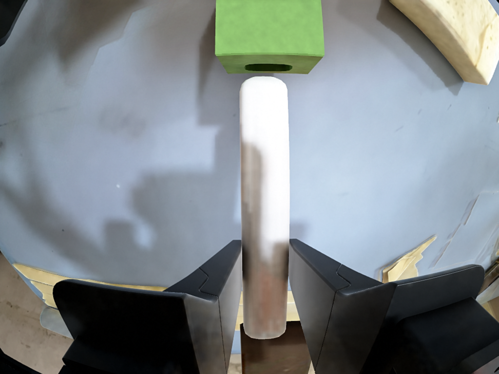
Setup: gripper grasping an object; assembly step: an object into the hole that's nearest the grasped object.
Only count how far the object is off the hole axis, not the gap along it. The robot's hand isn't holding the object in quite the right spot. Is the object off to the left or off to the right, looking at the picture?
It's off to the left.

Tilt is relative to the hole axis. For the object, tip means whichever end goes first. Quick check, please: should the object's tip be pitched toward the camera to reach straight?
Yes

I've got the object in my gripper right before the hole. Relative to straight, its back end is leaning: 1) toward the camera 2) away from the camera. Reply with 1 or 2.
1
